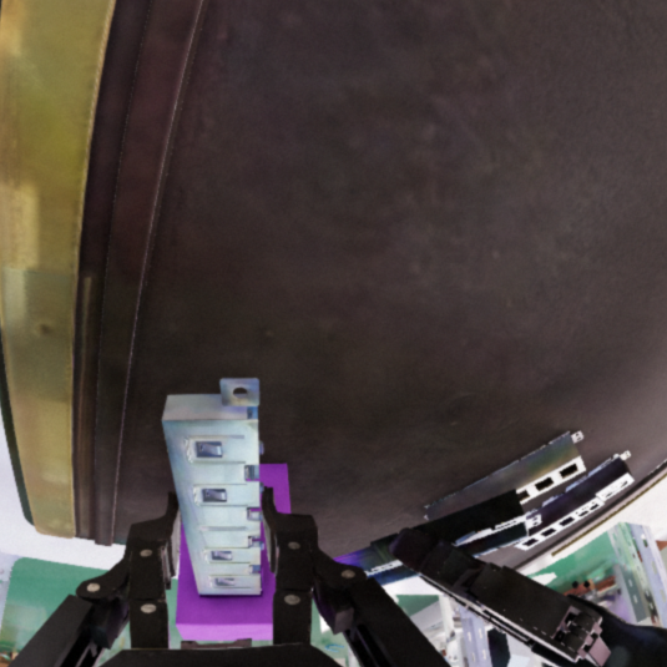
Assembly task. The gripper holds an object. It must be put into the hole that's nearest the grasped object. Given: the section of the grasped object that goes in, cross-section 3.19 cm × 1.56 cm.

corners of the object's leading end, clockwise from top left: [200, 571], [260, 571], [261, 596], [198, 595]
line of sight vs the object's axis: 32°
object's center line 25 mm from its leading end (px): [228, 556]
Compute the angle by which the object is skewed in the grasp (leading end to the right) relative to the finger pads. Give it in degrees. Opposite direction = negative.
-1
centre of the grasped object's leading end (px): [230, 583]
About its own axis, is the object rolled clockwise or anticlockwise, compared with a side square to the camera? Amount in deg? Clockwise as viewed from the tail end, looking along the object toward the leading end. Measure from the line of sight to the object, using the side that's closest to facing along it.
5° clockwise
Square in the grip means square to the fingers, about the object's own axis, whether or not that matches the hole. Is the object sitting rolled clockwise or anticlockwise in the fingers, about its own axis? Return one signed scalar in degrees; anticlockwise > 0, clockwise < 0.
-3
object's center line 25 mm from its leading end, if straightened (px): [228, 564]
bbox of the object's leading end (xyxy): [198, 571, 261, 596]
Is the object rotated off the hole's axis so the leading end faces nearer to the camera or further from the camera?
nearer
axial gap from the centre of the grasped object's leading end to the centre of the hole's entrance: 6 mm
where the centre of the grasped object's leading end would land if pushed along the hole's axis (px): [230, 587]
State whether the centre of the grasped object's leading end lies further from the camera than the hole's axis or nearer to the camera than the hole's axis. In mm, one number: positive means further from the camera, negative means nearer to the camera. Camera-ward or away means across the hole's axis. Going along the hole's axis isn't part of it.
-4
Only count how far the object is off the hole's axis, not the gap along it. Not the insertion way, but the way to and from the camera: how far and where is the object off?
4 mm too close to the camera
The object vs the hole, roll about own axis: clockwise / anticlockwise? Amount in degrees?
1° clockwise
